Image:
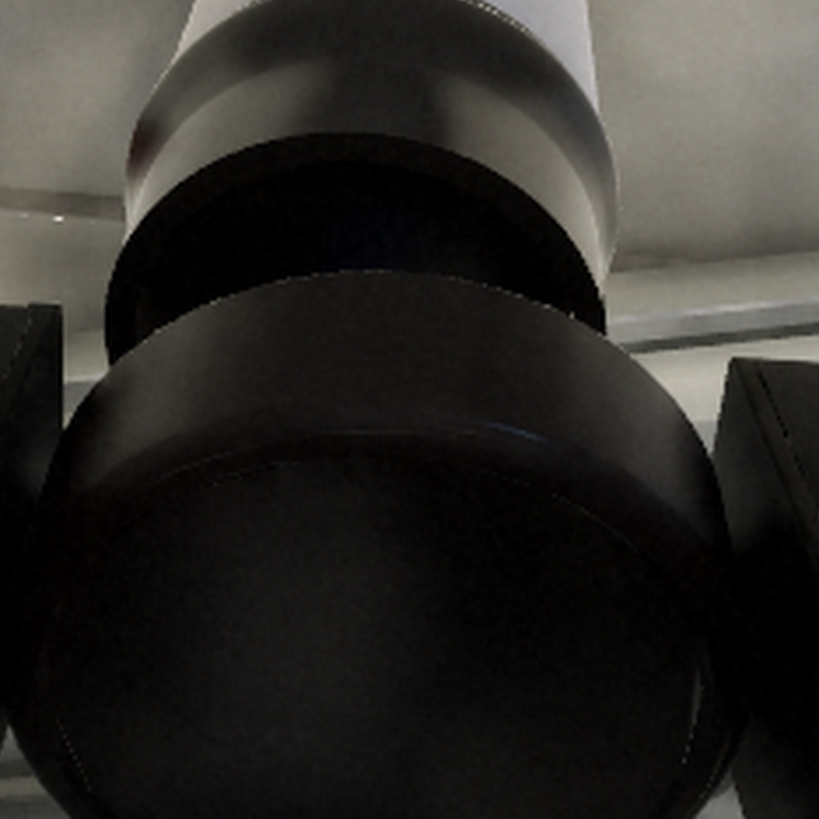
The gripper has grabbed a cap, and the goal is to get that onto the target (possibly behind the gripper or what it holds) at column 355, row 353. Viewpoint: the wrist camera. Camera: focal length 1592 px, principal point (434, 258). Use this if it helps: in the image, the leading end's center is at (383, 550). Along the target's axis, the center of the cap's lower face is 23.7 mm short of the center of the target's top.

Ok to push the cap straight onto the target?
Not yet. Move the cap 3 mm left and 2 mm farther from the camera. Then guide it straight on.
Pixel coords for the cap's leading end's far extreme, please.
(361, 774)
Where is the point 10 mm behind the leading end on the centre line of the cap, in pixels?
(377, 664)
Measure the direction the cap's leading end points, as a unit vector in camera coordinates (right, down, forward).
[0.01, -0.54, 0.84]
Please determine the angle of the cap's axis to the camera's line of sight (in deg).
43.3
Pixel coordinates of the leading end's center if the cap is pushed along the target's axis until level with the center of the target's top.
(398, 338)
